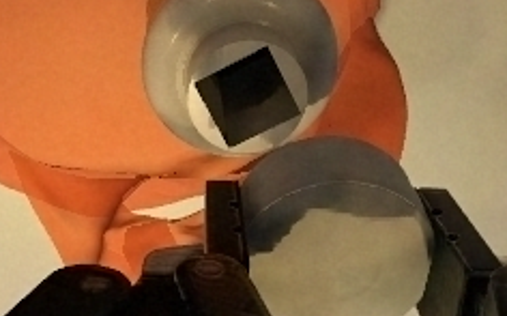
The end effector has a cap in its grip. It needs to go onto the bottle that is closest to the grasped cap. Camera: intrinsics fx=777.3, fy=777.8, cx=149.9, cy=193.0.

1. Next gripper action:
Tilt the cap's tail end 4 degrees right and 4 degrees closer to the camera, pivoting on its leading end. Shift the cap 8.9 mm left and 13.7 mm closer to the camera. Then push it straight on.

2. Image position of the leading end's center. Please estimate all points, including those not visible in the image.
[323, 212]

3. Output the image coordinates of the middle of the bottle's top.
[247, 98]

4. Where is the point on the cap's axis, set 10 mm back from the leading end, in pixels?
[329, 240]

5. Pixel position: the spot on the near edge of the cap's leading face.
[301, 139]

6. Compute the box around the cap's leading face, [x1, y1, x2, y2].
[235, 135, 413, 281]

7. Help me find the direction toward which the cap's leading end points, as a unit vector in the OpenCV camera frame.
[0.06, -0.54, 0.84]

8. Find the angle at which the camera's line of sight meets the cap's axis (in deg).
35

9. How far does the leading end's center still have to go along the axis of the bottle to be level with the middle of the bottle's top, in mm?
42.2 mm

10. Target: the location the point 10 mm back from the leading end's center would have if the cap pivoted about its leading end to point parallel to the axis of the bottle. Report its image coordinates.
[331, 237]

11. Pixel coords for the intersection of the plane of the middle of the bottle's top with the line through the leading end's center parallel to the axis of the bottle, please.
[294, 134]

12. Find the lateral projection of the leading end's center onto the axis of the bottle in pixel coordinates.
[266, 171]
